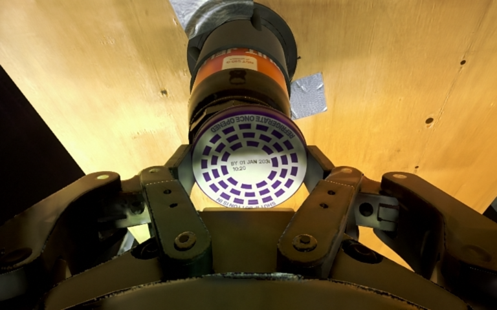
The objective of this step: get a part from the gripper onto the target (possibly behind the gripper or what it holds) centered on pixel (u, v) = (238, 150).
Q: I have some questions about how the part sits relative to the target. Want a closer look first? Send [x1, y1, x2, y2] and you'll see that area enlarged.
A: [130, 60, 340, 270]
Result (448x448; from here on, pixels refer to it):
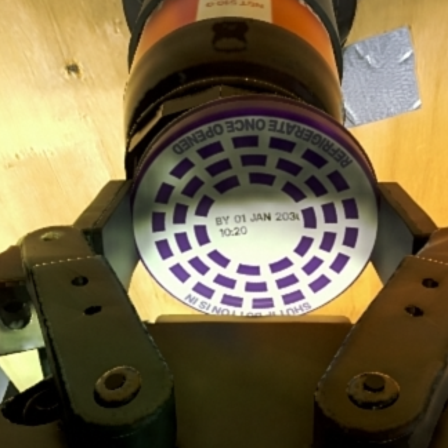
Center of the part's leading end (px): [255, 210]
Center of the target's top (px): [231, 192]
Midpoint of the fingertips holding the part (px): [254, 205]
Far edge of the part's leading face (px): [253, 304]
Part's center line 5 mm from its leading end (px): [255, 220]
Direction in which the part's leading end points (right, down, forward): [0.01, -0.51, 0.86]
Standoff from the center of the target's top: 7 mm
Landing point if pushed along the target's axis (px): [254, 193]
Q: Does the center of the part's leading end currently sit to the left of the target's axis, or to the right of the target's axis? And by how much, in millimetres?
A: Right, 6 mm
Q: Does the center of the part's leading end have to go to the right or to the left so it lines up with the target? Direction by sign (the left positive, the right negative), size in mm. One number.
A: 6
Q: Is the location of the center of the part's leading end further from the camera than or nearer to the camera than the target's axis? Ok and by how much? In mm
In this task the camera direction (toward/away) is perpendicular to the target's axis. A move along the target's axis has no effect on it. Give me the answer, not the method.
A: Further, 1 mm
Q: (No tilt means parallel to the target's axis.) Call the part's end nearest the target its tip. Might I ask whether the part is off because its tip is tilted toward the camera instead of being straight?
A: No
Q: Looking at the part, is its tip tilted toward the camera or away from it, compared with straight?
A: away
